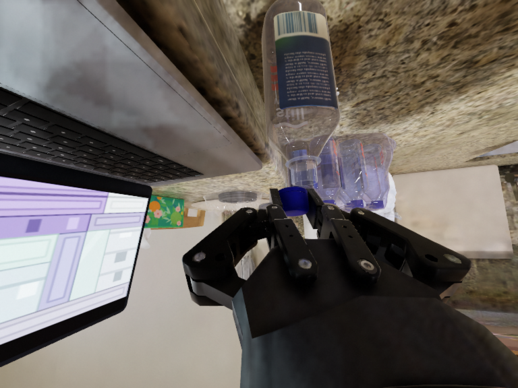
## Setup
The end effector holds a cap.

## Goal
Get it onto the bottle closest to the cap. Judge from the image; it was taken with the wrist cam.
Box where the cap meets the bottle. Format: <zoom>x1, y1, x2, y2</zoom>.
<zoom>240, 140, 340, 240</zoom>
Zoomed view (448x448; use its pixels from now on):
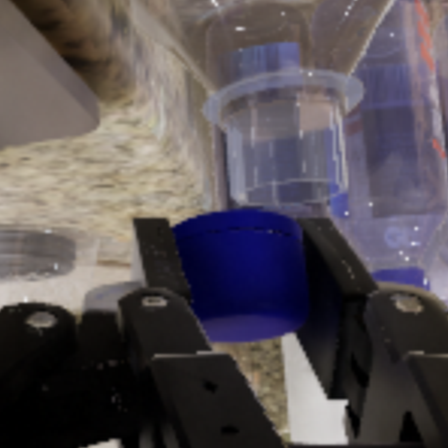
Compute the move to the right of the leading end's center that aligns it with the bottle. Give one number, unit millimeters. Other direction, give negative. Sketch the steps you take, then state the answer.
Leading end at x=231, y=236, bottle at x=289, y=193
Gap along the axis ≈ 6.8 mm
Pushed straight on, it lands at x=229, y=205
Its miss has a component of 61.3 px to the left
Scale that way ≈ 4.88 px/mm
Offset = 61.3 / 4.88 = 12.6 mm
Answer: 12.6
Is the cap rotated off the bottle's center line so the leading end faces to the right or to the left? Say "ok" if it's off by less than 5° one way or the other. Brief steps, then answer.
Leading end at x=231, y=236
20 mm back along its center line: x=238, y=327
If it were straight, that would be at x=238, y=330
The difference has a component of 0.6 px to the right
At about 4.92 px/mm, that's 0.6 / 4.92 = 0.1 mm
Its tail end leans asin(0.1 / 20) = 0° that way
Answer: ok
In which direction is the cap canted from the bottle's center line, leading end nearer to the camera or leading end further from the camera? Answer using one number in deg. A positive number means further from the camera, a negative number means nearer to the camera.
11
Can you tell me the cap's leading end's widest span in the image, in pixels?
139
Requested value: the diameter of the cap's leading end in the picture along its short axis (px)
49
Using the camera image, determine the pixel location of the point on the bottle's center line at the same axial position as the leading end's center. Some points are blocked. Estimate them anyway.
x=292, y=226
